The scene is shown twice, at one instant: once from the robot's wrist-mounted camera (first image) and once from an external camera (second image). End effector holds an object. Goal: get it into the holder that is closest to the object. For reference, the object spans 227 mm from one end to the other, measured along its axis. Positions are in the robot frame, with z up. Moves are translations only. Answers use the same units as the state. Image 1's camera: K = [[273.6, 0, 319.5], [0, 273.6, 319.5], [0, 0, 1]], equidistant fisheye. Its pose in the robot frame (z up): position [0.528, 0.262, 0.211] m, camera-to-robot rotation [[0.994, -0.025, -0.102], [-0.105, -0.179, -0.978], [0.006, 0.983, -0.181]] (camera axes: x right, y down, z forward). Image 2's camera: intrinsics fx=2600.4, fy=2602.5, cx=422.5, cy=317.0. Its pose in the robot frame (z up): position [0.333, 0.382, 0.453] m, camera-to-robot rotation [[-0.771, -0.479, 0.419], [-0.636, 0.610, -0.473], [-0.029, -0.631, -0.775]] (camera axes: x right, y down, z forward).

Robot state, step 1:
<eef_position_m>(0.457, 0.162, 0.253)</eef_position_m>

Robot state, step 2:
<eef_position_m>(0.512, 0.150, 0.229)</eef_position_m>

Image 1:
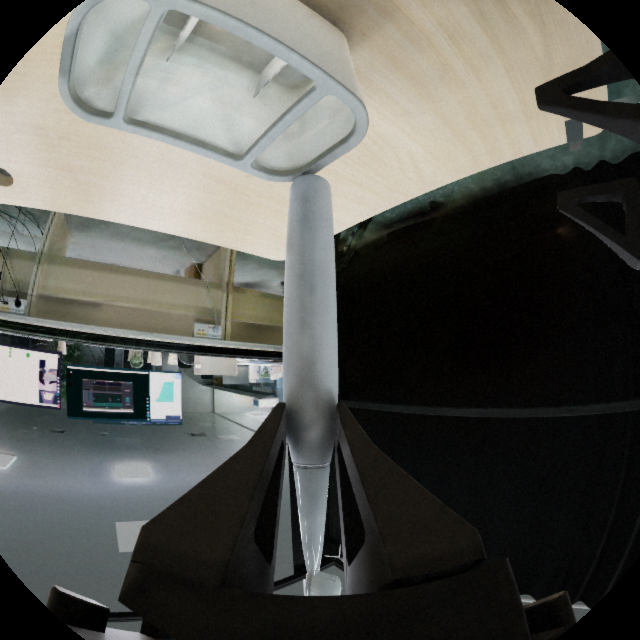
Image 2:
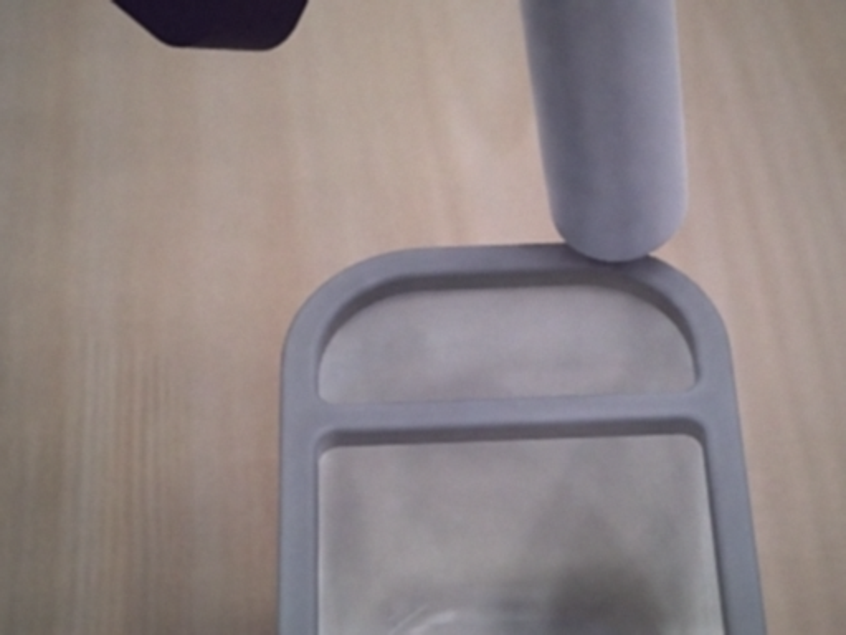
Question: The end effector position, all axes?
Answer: (0.512, 0.150, 0.229)
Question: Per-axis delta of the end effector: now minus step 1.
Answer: (0.055, -0.012, -0.024)
